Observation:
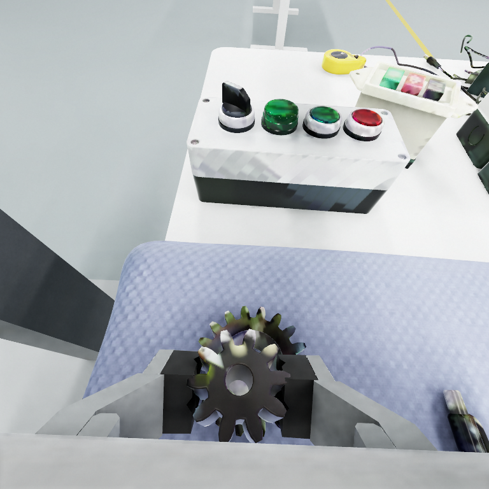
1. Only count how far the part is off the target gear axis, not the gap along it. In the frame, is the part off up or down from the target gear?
down
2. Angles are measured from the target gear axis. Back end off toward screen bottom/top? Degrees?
Toward screen top, 7°
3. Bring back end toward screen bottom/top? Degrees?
Toward screen bottom, 7°
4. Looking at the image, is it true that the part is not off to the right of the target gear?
Yes
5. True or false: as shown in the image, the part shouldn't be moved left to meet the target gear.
True
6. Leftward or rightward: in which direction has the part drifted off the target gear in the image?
Leftward
